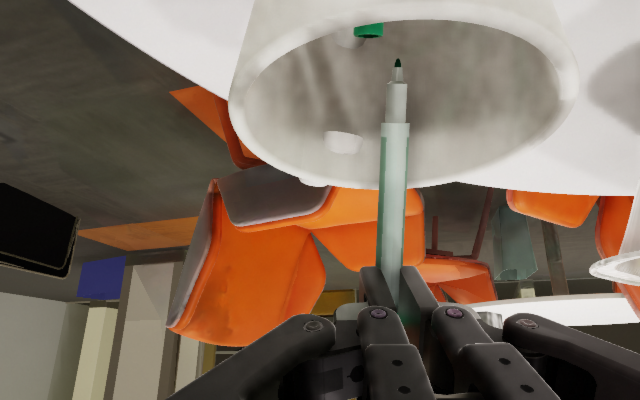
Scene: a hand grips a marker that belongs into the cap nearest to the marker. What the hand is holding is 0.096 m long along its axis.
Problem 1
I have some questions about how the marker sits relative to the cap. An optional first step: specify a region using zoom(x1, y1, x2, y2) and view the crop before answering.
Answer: zoom(350, 10, 510, 170)
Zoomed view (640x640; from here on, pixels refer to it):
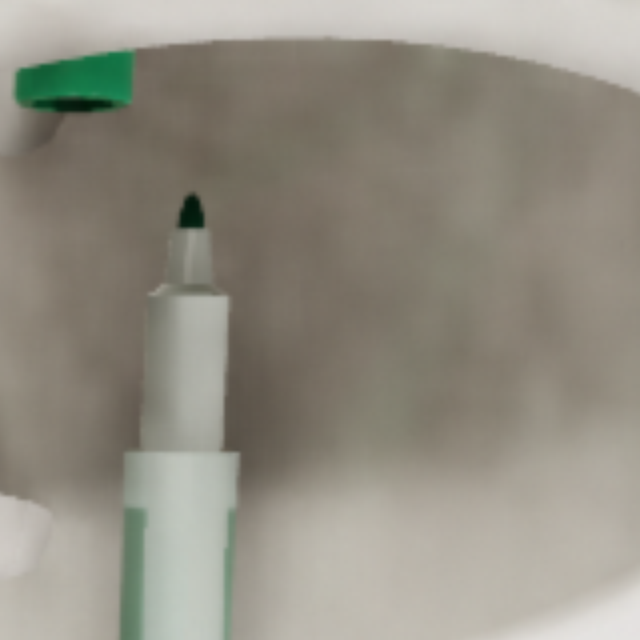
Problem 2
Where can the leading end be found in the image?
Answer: [192, 193]
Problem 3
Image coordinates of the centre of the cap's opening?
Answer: [72, 104]
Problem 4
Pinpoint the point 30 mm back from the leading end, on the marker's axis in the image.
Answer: [177, 547]
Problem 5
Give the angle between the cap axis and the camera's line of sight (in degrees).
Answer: 81.5 degrees
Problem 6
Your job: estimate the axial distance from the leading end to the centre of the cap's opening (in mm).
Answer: 7.4 mm
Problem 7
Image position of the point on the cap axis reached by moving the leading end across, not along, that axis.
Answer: [68, 194]
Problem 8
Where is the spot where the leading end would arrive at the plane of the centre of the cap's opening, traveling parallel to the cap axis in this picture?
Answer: [197, 101]
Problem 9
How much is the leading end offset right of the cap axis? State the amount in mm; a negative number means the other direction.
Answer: 10.5
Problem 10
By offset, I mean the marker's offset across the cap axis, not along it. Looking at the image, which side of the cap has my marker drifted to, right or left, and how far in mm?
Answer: Right, 10.5 mm
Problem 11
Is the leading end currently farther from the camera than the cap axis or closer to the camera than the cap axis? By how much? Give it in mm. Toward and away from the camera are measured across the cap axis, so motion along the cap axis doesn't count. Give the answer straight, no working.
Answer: closer, 1.9 mm
